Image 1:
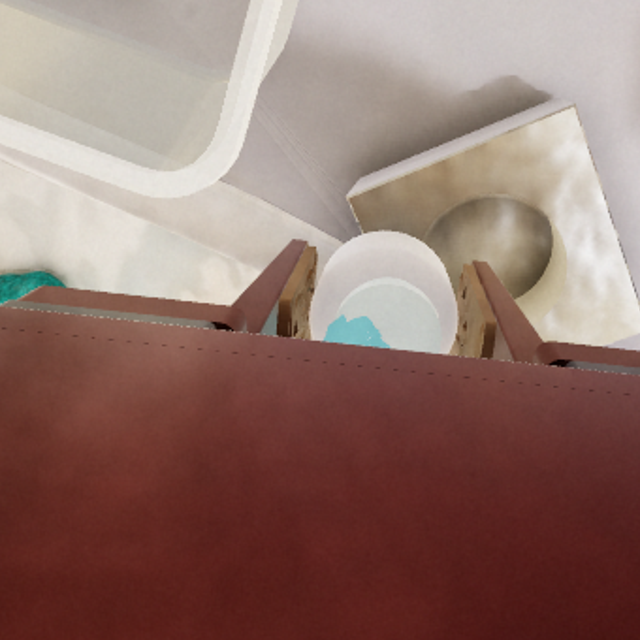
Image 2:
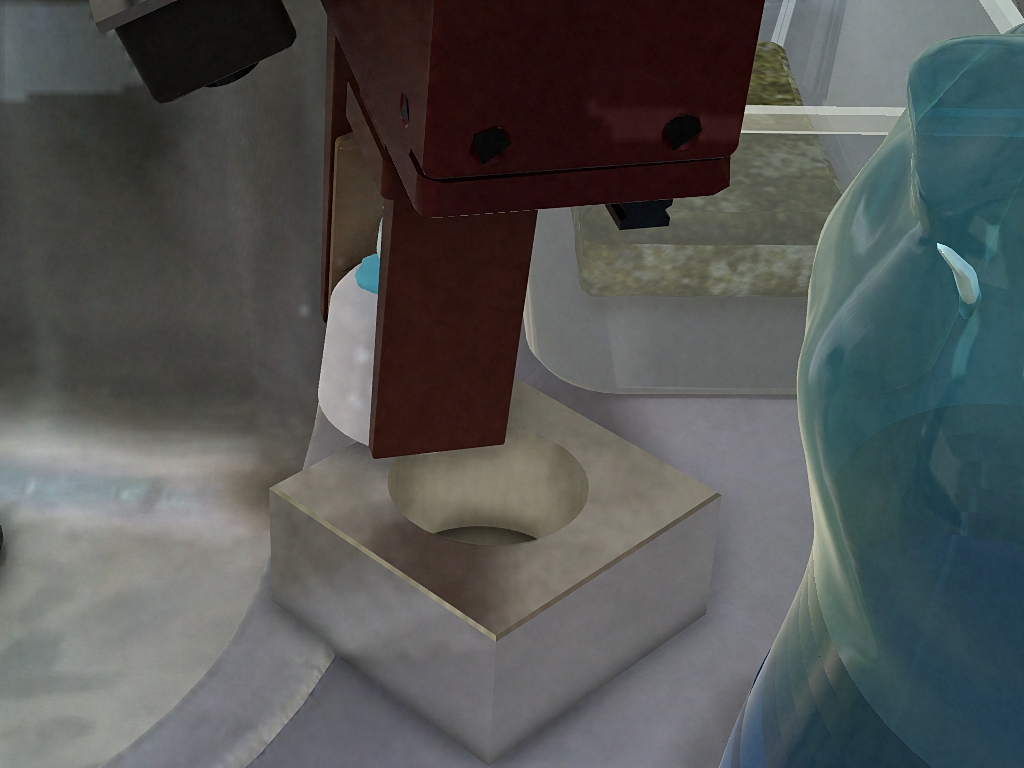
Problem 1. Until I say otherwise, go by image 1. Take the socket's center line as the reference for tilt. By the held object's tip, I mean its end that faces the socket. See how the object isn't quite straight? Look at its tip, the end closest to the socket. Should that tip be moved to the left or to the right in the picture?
Right

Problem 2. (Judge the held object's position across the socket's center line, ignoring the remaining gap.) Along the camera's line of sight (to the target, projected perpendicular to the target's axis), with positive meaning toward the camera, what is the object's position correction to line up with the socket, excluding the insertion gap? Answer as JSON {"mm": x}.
{"mm": 7.2}

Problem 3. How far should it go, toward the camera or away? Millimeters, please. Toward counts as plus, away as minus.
+7.2 mm

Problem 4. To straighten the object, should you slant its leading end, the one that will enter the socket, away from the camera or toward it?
toward

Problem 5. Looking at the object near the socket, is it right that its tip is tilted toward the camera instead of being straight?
No

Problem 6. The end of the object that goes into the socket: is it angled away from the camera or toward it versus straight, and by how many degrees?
Away from the camera, 5°

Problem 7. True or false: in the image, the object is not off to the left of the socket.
False
